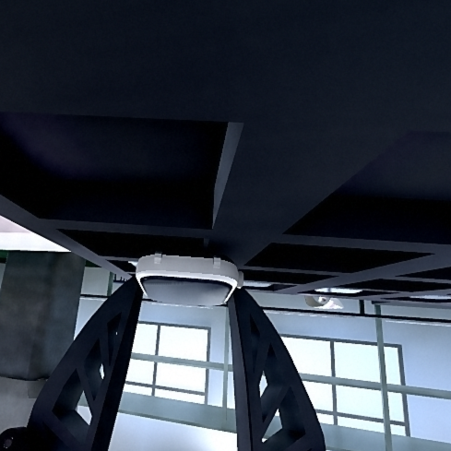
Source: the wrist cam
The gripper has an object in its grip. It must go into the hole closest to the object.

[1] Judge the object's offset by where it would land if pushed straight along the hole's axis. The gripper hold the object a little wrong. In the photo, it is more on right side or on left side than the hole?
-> Right side
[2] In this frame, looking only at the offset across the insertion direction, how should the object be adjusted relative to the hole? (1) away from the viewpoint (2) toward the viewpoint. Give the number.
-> 1
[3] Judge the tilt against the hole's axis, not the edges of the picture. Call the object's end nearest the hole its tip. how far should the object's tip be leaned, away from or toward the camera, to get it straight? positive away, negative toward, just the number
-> -10°
